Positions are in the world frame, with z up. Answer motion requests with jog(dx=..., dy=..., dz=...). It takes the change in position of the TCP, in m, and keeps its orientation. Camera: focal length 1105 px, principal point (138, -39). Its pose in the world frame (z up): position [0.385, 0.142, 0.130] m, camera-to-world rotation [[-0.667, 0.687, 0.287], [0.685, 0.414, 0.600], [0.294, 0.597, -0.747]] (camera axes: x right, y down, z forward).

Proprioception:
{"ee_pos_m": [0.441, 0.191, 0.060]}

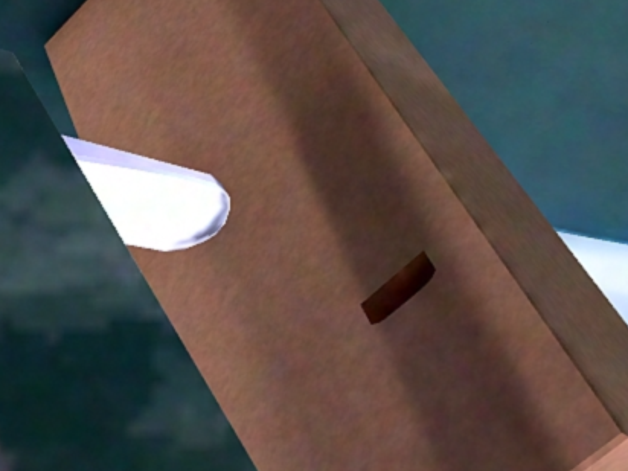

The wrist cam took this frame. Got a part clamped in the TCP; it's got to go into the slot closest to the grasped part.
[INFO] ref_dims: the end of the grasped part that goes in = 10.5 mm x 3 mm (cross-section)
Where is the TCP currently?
[0.441, 0.191, 0.060]
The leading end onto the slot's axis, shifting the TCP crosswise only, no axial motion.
jog(dx=-0.004, dy=0.000, dz=0.004)
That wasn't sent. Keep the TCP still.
jog(dx=0.000, dy=0.000, dz=0.000)
